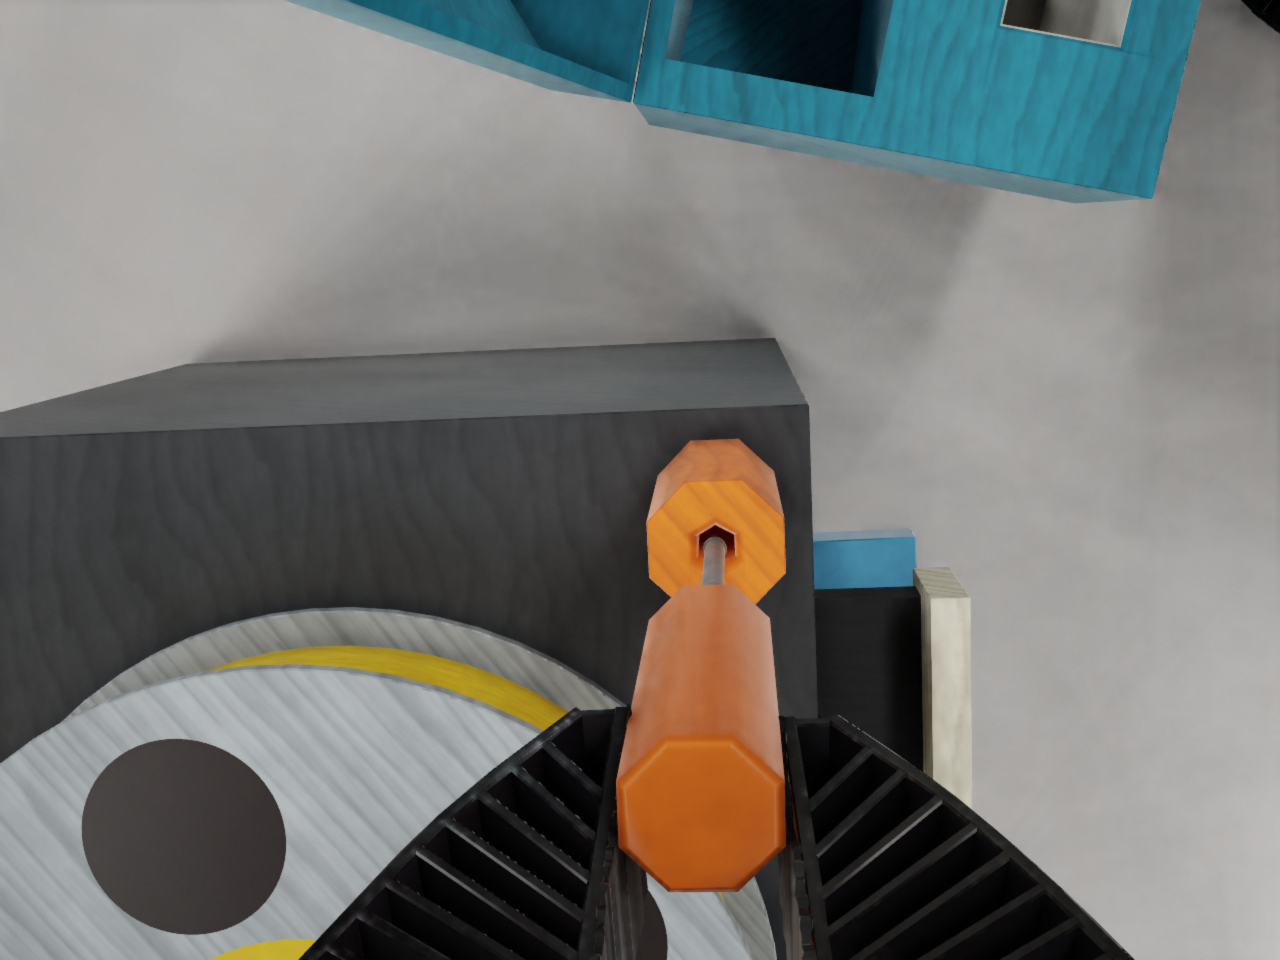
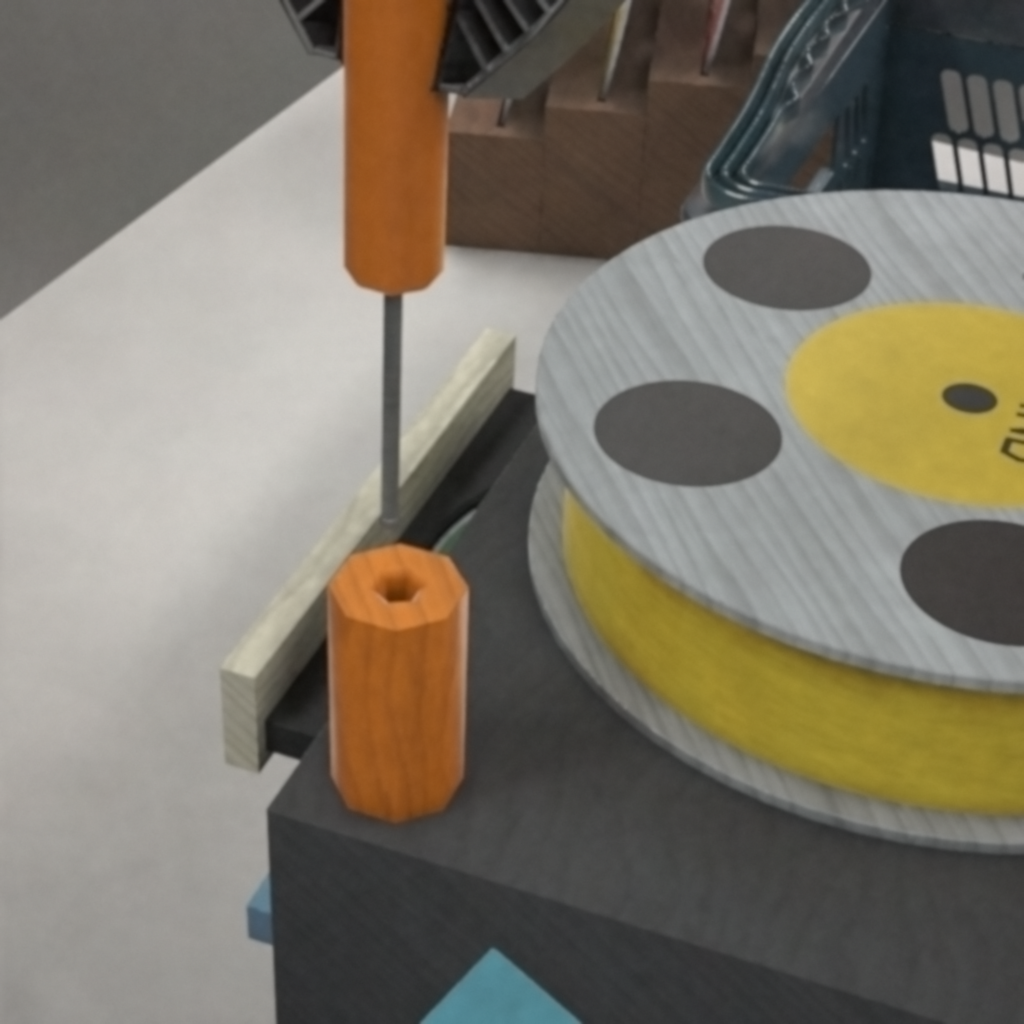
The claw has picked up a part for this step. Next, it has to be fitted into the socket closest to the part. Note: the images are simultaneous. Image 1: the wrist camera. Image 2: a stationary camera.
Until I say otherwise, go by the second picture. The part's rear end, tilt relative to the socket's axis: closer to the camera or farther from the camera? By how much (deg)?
0°
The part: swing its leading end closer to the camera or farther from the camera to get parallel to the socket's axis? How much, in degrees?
0°
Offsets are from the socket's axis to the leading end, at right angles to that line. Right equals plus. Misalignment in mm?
-1 mm
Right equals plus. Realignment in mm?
1 mm
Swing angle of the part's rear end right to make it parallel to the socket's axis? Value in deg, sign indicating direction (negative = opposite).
-1
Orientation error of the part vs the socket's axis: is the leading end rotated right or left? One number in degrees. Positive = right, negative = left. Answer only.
-1
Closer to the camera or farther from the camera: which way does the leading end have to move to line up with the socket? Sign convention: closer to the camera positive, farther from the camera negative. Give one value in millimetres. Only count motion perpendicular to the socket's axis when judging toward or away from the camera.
-3
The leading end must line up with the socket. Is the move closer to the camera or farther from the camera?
Farther
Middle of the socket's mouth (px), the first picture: [716, 547]
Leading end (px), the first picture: [714, 546]
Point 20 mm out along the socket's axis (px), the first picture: [715, 577]
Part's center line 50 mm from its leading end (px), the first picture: [709, 645]
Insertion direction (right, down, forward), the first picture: [0.05, -0.17, 0.98]
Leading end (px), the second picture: [389, 528]
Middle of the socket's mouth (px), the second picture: [397, 585]
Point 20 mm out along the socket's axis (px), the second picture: [398, 489]
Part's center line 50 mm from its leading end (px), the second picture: [393, 262]
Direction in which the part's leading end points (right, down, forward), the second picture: [-0.05, 0.81, 0.59]
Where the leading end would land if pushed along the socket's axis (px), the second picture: [389, 597]
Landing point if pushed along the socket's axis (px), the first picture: [715, 526]
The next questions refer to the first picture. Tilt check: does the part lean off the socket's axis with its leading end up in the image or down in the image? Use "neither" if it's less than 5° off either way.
neither
